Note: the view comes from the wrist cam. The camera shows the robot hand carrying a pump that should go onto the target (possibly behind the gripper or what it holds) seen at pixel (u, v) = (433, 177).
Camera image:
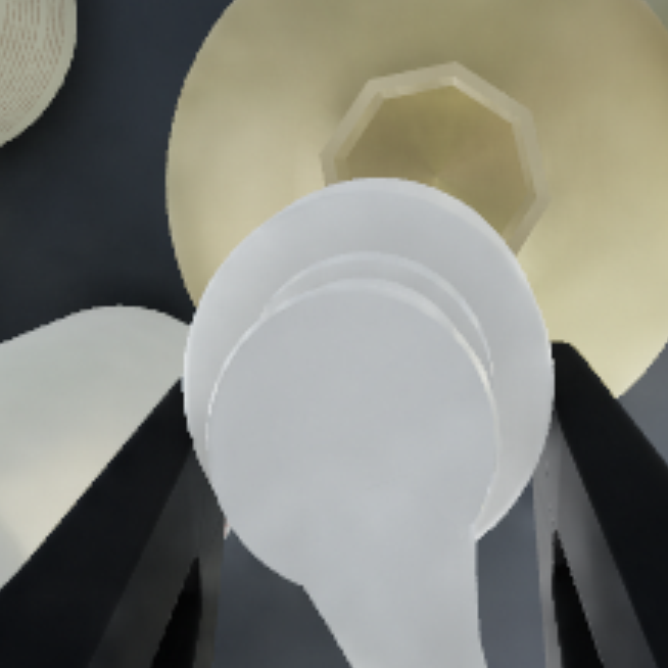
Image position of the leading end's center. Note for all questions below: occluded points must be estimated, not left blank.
(378, 339)
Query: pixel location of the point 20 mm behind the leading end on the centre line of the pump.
(367, 379)
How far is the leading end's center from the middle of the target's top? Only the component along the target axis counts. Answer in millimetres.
Hard to tell when looking along the axis: probably 4 to 18 mm. A side view would help.
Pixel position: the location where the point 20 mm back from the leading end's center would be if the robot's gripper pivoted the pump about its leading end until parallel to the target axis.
(363, 375)
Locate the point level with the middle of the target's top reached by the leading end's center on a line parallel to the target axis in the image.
(384, 324)
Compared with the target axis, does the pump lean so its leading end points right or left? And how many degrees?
0.9° left
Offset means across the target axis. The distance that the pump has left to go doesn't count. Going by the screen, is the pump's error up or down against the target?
The error is down on the screen.
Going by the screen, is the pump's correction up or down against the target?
The correction is up on the screen.
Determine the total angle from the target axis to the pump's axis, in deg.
1.2
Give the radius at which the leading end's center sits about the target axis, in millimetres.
15.4
